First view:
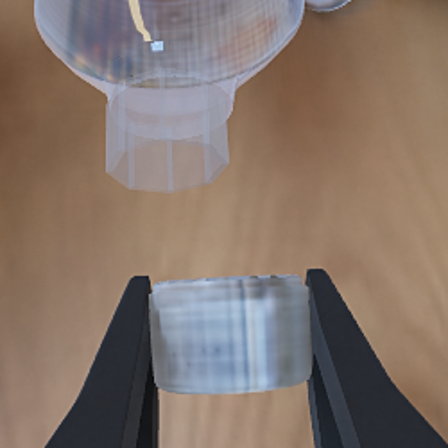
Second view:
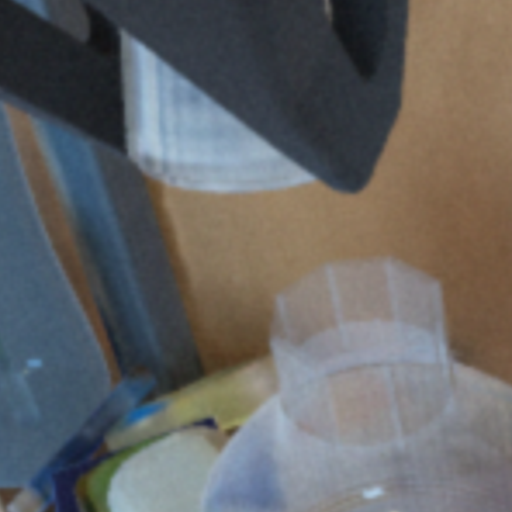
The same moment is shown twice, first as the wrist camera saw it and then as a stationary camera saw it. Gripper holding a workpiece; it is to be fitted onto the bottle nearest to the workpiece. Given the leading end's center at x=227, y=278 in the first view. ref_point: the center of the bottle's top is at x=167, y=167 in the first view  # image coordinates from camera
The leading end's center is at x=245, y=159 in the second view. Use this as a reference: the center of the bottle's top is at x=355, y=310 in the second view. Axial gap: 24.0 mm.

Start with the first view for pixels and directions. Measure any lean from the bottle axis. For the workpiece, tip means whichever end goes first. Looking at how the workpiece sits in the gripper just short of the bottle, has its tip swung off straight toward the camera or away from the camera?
Its tip has swung 16.5° toward the camera.
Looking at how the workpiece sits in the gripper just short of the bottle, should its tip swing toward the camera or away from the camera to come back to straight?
Its tip should swing 16.5° away from the camera.
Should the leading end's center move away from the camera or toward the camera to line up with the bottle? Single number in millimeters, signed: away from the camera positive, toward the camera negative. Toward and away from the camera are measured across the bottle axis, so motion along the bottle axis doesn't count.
2
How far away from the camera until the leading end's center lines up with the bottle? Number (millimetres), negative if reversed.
2
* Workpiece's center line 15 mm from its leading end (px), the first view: x=232, y=361
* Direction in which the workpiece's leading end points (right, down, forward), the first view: [-0.05, -1.00, 0.00]
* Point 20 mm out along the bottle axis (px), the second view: x=330, y=186
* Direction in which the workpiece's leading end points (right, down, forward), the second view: [0.07, 0.95, 0.31]
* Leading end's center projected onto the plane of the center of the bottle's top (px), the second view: x=281, y=305
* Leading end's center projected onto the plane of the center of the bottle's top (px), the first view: x=219, y=159
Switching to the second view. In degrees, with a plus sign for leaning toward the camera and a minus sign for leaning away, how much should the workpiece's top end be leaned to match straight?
+13.2°
